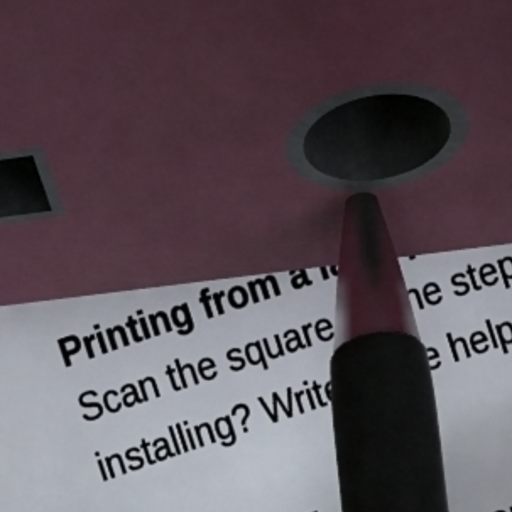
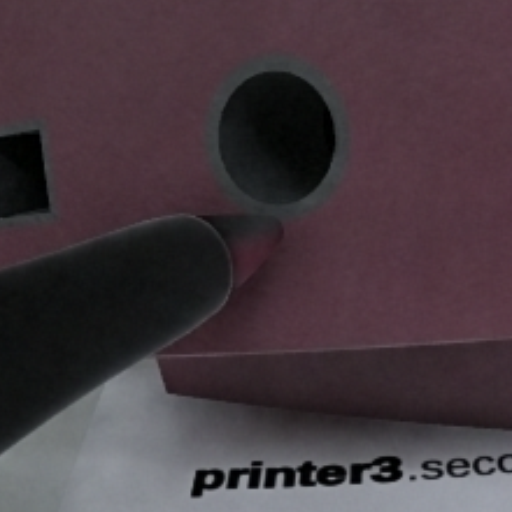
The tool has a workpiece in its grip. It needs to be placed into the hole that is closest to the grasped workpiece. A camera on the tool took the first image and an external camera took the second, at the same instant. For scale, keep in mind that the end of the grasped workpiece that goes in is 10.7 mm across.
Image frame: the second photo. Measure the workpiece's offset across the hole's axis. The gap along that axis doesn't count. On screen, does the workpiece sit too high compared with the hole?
No

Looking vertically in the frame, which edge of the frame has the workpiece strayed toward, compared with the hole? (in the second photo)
The bottom edge

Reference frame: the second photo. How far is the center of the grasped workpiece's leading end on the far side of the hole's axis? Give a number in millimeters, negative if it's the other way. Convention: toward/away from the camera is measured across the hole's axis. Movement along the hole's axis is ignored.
3

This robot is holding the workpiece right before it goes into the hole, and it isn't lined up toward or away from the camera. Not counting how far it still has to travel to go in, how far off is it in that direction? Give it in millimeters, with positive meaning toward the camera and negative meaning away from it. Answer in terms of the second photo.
-3 mm

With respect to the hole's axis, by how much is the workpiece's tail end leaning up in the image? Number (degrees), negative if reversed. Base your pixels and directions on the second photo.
-1

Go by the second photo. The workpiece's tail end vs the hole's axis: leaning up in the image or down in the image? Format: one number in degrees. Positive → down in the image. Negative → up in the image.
1
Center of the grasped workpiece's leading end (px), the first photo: (361, 200)
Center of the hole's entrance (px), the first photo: (376, 139)
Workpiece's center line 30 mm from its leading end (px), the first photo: (388, 455)
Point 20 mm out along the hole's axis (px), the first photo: (394, 311)
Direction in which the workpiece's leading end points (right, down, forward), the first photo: [-0.04, -0.95, 0.30]
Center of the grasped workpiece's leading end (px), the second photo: (270, 230)
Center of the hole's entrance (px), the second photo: (274, 138)
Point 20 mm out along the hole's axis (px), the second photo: (182, 152)
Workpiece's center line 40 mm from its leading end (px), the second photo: (51, 329)
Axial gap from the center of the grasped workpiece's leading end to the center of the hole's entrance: 1 mm
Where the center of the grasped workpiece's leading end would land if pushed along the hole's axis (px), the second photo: (273, 229)
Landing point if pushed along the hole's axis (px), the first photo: (360, 195)

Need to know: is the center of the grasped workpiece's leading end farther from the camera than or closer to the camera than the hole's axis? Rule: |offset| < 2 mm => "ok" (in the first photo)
Farther

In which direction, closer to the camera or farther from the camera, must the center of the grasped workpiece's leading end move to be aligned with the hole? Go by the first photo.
Closer

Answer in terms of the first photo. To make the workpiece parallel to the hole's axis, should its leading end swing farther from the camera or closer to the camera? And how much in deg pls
Farther, 1 deg
